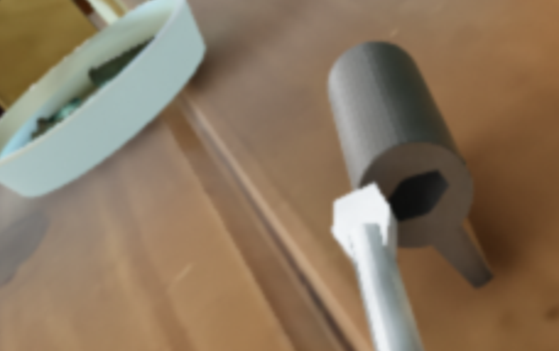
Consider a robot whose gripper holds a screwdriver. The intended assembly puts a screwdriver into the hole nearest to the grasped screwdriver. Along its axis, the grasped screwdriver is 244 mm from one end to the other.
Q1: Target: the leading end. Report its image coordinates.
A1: (355, 194)

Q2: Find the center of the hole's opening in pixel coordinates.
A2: (415, 196)

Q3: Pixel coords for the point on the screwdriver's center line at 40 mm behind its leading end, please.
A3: (391, 322)

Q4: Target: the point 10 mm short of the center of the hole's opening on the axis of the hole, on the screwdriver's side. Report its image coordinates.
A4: (425, 222)

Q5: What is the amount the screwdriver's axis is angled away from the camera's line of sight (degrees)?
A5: 26°

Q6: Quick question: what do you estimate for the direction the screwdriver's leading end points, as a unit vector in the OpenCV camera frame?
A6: [-0.19, -0.42, 0.89]

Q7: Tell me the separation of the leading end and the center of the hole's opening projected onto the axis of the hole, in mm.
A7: 2 mm

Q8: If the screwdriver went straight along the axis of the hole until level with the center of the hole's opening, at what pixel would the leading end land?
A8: (354, 190)

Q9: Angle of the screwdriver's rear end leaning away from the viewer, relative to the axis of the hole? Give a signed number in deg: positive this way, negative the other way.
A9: 0

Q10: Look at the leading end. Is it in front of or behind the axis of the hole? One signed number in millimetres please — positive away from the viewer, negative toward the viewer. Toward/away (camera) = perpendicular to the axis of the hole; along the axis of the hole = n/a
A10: -4
